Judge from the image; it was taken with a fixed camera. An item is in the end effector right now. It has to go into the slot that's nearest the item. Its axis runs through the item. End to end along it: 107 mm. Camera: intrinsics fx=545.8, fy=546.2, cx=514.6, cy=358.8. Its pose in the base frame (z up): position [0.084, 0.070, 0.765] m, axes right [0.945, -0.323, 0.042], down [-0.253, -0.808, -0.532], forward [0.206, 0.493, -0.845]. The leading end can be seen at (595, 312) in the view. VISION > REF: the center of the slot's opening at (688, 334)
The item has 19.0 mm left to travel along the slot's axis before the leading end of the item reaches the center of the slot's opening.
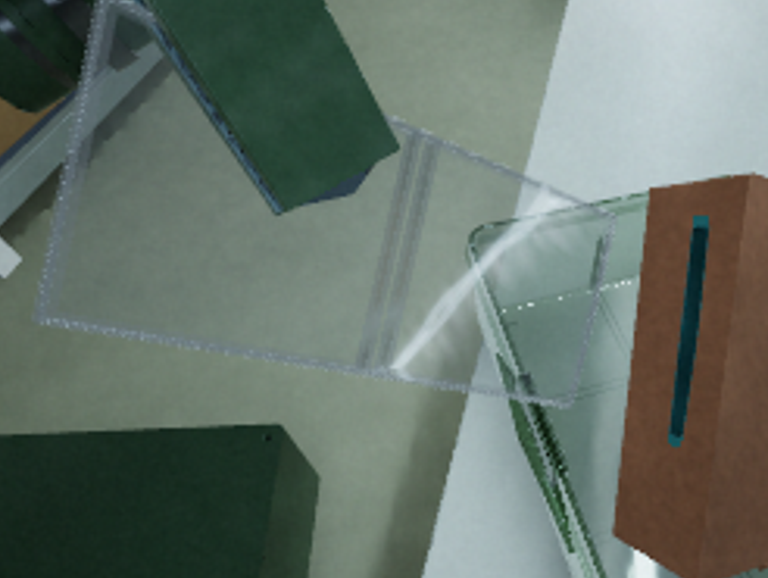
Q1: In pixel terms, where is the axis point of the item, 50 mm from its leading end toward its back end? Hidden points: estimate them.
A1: (417, 260)
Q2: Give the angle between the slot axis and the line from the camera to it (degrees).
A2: 39.5°
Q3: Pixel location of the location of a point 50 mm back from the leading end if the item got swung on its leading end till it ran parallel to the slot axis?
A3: (411, 302)
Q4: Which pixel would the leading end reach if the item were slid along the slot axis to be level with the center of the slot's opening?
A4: (647, 315)
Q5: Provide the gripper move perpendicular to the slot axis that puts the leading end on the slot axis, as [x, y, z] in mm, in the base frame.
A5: [3.4, -12.9, 7.3]
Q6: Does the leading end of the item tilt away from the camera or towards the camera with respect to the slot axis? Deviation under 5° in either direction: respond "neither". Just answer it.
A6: neither
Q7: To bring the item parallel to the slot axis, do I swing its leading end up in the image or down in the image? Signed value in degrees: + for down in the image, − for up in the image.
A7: -10.1
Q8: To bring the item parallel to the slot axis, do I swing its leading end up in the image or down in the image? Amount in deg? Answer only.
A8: Up, 10.1°
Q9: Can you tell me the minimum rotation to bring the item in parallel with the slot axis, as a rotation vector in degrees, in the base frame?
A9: [3, -7, 6]
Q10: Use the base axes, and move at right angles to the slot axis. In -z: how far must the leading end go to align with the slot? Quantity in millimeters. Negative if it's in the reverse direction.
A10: -7.3
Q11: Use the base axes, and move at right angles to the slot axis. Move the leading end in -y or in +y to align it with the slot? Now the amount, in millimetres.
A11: -y, 12.9 mm
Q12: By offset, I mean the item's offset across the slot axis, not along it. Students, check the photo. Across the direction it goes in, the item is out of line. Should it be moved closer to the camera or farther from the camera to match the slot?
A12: Closer
